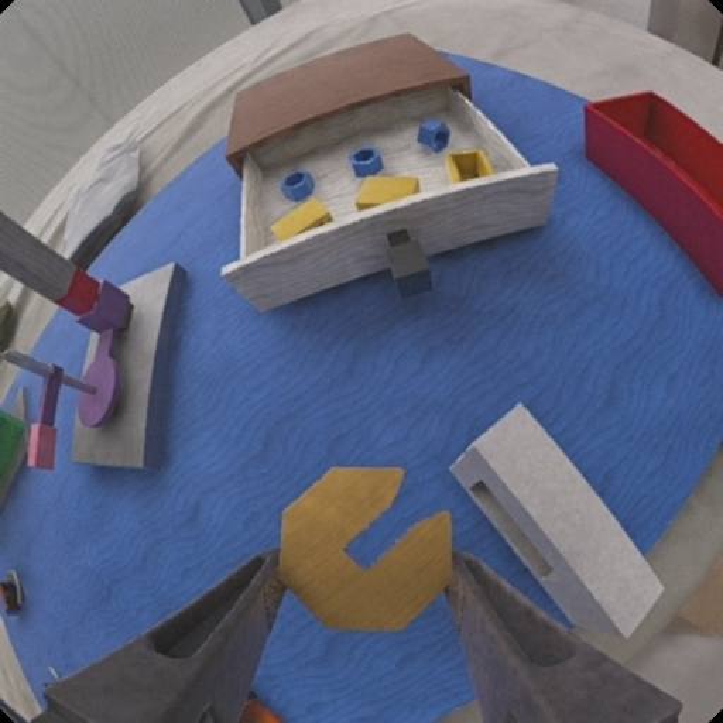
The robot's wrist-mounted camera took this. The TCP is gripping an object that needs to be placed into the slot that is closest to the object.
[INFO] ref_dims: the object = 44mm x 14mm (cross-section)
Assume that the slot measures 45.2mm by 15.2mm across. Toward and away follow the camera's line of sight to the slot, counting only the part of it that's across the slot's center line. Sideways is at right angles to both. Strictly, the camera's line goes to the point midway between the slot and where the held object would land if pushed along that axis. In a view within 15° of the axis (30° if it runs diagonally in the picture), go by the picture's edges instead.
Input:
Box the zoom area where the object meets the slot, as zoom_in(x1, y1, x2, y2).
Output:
zoom_in(200, 270, 640, 710)
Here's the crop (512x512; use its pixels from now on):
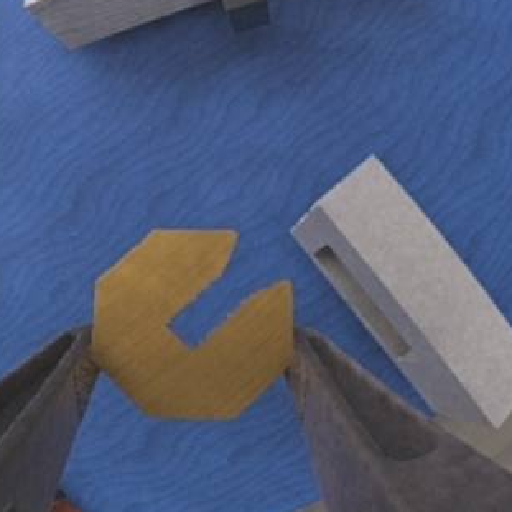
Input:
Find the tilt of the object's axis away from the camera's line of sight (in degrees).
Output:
79
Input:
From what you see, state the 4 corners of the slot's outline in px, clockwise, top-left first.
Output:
(312, 253), (327, 243), (422, 363), (398, 360)
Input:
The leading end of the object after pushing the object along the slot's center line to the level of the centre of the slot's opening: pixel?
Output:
(316, 215)
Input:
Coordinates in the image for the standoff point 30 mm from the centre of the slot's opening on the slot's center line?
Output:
(283, 376)
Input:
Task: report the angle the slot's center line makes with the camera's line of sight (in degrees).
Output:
72
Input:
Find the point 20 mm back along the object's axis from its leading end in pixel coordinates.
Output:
(199, 318)
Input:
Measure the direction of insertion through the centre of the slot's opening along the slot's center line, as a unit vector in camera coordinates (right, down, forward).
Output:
[0.83, -0.50, 0.26]
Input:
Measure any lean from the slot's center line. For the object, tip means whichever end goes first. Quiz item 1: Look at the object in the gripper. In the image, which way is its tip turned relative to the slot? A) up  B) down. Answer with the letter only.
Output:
A
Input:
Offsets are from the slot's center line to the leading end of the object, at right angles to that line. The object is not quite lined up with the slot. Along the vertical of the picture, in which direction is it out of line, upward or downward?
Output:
Upward
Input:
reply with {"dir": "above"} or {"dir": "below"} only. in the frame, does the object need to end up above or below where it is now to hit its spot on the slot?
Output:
{"dir": "below"}
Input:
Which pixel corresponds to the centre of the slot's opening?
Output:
(366, 307)
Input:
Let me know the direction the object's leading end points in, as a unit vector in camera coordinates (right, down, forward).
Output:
[0.72, -0.62, 0.32]
